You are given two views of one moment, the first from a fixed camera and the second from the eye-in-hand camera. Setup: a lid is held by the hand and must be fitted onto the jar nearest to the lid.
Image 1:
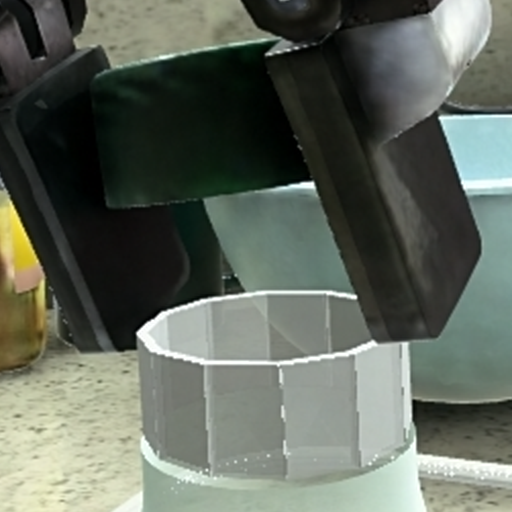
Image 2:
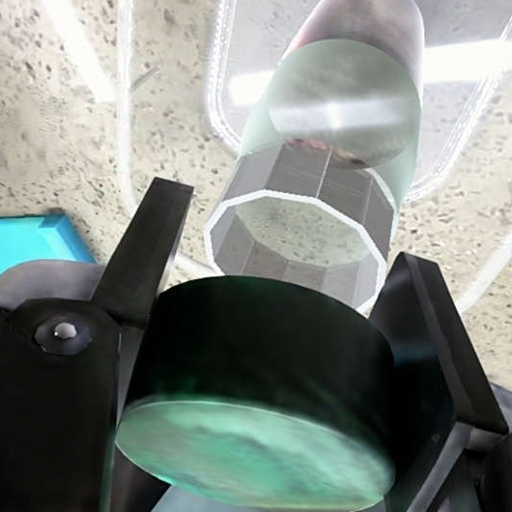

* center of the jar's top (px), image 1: (272, 323)
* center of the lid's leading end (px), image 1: (261, 184)
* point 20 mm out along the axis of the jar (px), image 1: (263, 175)
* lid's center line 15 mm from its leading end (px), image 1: (244, 73)
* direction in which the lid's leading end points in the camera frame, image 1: [0.16, 0.99, -0.03]
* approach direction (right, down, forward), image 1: [0.06, 1.00, 0.07]
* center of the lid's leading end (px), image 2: (265, 349)
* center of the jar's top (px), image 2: (291, 262)
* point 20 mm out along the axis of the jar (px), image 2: (261, 355)
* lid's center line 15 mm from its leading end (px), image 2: (249, 448)
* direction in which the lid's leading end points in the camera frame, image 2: [0.16, -0.64, 0.75]
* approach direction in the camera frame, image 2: [0.28, -0.56, 0.78]
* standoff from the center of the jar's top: 18.8 mm
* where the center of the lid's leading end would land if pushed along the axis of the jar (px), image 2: (292, 262)
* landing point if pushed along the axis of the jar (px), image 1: (269, 324)
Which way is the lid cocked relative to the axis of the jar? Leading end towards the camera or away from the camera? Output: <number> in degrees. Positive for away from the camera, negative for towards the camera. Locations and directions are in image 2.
-3
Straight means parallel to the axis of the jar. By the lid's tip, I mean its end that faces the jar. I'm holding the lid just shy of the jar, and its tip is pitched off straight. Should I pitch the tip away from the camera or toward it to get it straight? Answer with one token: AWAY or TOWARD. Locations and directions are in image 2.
AWAY
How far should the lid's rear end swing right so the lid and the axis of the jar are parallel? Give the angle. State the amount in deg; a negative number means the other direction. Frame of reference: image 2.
-8
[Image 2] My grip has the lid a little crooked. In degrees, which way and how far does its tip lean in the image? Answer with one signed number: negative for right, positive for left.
8°
